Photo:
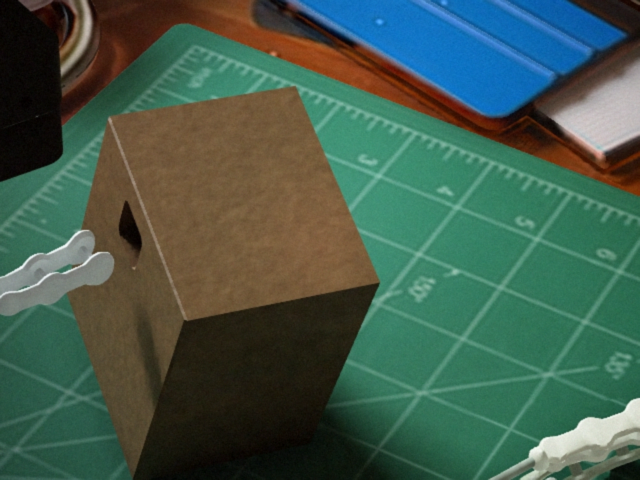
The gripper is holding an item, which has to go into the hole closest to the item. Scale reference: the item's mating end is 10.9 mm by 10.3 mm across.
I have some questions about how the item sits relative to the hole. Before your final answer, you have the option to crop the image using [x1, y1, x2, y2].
[0, 160, 180, 340]
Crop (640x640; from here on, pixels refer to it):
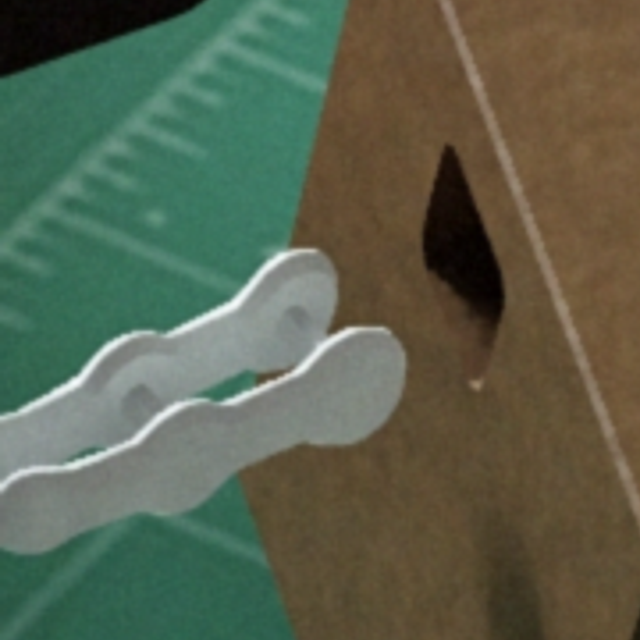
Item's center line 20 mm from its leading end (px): (107, 437)
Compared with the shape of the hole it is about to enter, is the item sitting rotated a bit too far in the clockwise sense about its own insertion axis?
No
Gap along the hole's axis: 5 mm
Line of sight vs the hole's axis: 73°
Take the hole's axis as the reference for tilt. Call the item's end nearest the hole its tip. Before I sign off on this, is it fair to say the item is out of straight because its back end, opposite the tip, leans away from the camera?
No
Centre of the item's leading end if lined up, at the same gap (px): (387, 282)
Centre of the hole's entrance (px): (462, 269)
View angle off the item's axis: 65°
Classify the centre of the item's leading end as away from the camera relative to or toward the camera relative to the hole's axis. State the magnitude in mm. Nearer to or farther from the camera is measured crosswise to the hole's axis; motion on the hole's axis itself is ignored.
Away, 6 mm
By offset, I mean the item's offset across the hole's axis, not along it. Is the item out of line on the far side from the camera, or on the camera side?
On the far side from the camera, 6 mm.
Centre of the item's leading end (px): (369, 328)
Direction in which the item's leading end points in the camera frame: [0.80, -0.35, 0.49]
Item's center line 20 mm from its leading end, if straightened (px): (75, 382)
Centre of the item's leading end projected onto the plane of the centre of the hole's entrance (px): (444, 314)
